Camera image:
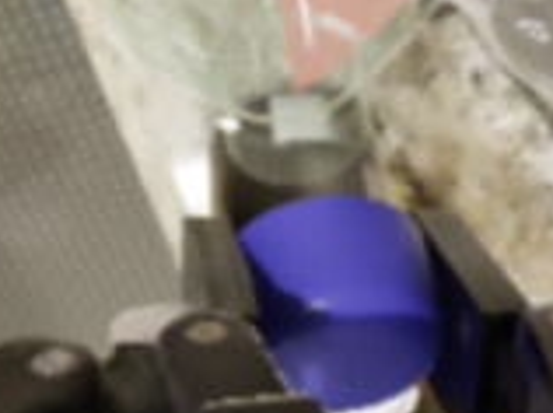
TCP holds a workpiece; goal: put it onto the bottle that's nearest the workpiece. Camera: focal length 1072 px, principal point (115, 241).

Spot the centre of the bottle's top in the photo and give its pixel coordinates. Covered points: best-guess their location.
(298, 134)

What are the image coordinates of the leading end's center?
(321, 261)

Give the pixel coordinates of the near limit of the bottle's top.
(289, 78)

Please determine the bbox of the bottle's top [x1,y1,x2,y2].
[226, 77, 371, 186]

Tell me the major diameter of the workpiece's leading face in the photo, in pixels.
205 px

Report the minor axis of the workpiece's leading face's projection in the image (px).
124 px

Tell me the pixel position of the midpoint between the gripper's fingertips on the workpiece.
(314, 268)

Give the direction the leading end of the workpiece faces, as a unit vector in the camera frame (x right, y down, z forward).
[-0.02, -0.76, 0.64]

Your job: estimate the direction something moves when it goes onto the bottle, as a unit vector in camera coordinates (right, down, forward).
[0.02, -0.73, 0.68]

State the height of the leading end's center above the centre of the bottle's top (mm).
32.3 mm

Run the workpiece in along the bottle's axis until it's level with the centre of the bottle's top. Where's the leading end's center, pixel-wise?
(300, 125)

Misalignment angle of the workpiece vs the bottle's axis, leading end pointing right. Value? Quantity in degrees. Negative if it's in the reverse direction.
-1

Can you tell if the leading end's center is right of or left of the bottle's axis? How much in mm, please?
right, 0.6 mm

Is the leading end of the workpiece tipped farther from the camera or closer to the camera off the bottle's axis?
closer

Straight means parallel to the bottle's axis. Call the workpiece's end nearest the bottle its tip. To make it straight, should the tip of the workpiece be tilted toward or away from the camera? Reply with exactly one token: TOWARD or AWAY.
AWAY

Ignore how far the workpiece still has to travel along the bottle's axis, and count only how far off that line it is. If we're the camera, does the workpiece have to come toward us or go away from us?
away from us

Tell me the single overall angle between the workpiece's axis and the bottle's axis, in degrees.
4°
